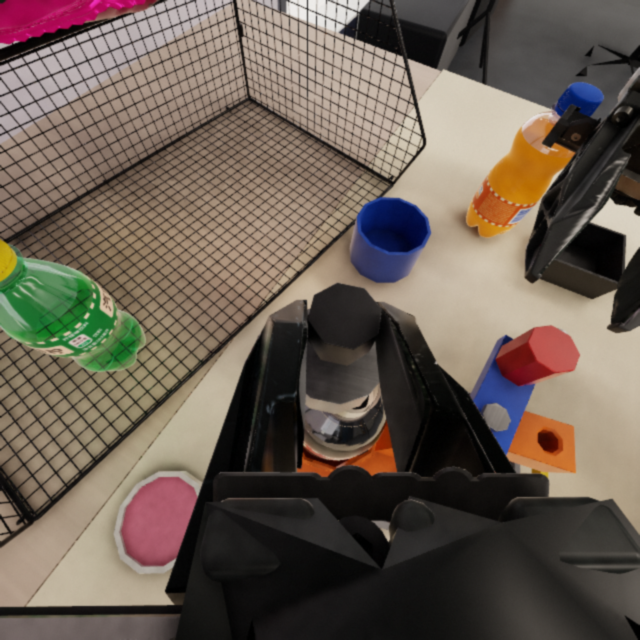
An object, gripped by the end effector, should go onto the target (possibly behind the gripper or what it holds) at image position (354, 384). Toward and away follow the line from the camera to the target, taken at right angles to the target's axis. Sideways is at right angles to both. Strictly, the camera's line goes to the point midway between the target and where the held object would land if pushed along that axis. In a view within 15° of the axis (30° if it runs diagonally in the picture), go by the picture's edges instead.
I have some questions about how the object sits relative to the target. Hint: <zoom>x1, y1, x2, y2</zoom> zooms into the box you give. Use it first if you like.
<zoom>200, 300, 380, 480</zoom>
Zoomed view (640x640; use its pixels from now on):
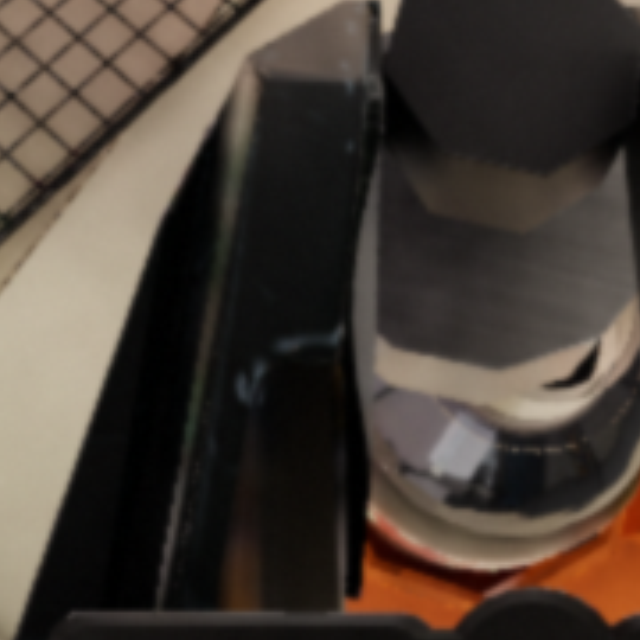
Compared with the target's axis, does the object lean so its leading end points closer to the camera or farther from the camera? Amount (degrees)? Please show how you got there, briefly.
If it were straight, the object would be seen about 17° from end-on
It's seen about 19° from end-on
Its back end leans 19 - 17 = 2° farther from the camera, so its leading end points closer to the camera
=> 2 deg closer
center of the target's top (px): [548, 300]
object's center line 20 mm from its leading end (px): [485, 169]
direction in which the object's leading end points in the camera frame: [-0.05, 0.44, 0.89]
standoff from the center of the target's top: 11.6 mm
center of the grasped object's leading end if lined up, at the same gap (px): [563, 277]
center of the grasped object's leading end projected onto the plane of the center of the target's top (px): [460, 258]
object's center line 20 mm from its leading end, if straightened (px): [486, 175]
